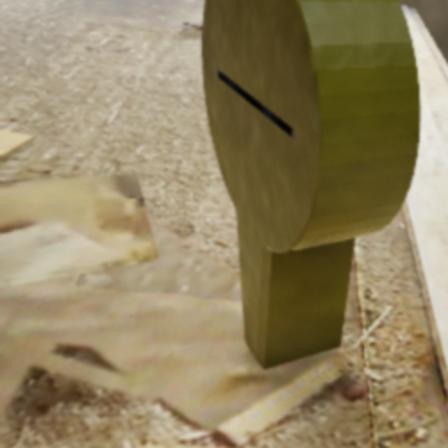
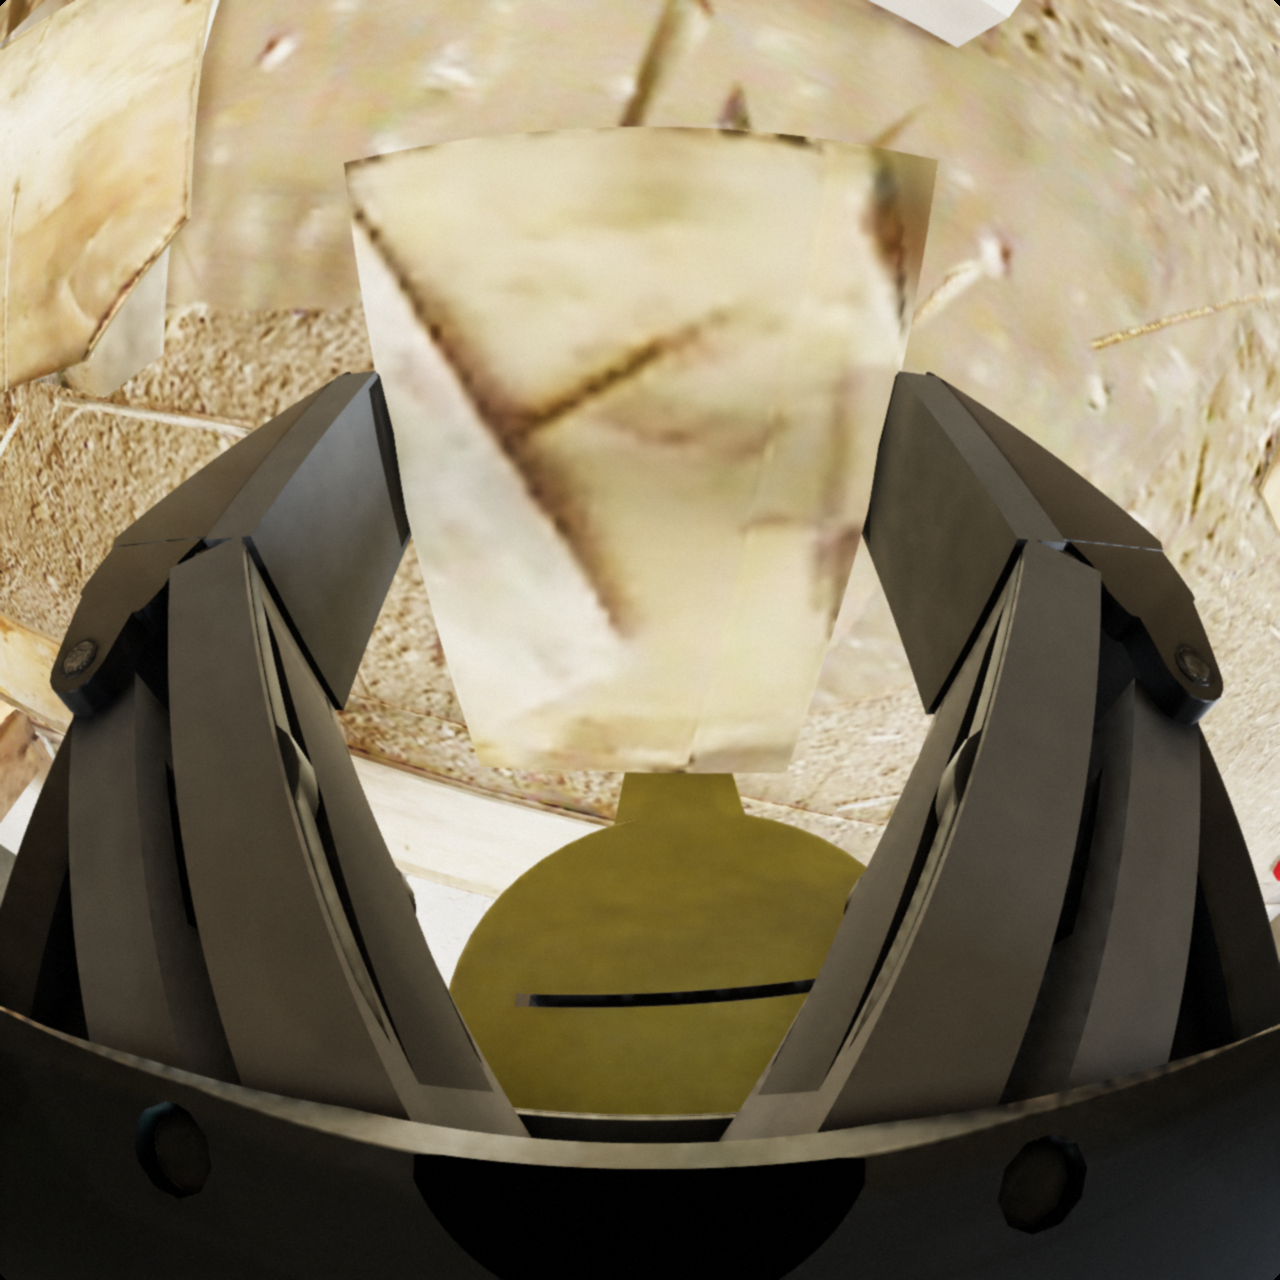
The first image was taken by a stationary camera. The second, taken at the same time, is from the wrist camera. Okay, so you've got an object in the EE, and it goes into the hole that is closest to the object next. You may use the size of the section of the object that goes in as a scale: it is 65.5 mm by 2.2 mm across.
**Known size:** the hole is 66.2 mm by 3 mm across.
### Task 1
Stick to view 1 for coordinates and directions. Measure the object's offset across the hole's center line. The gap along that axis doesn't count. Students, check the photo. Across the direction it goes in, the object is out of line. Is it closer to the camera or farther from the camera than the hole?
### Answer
Farther

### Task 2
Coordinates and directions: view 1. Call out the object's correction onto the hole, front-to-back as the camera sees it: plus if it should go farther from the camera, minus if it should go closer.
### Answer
-7 mm

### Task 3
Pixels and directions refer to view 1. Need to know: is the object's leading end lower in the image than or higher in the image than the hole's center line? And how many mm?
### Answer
33 mm lower

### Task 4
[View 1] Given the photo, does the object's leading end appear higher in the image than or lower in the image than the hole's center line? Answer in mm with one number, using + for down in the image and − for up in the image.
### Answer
33

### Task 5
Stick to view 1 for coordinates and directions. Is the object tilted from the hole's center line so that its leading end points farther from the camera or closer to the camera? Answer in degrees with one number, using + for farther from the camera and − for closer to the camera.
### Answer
-7.5

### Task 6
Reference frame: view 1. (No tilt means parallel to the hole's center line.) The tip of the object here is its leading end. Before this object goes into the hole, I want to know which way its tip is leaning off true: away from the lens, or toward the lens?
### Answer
Toward the lens

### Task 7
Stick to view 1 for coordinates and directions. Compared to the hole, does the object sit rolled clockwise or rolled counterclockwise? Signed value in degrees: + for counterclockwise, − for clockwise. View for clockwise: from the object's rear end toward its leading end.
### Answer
0.8
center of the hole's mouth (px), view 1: (251, 100)
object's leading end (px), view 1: (148, 212)
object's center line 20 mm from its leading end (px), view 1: (77, 219)
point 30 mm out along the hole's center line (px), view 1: (158, 107)
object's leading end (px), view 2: (633, 769)
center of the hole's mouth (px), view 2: (685, 997)
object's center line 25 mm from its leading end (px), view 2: (635, 667)
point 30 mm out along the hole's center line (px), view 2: (674, 931)
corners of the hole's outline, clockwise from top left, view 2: (530, 994), (843, 974), (846, 986), (528, 1006)
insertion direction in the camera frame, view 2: [0.12, 0.82, 0.55]
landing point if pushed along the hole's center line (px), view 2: (654, 874)
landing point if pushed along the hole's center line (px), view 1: (258, 195)
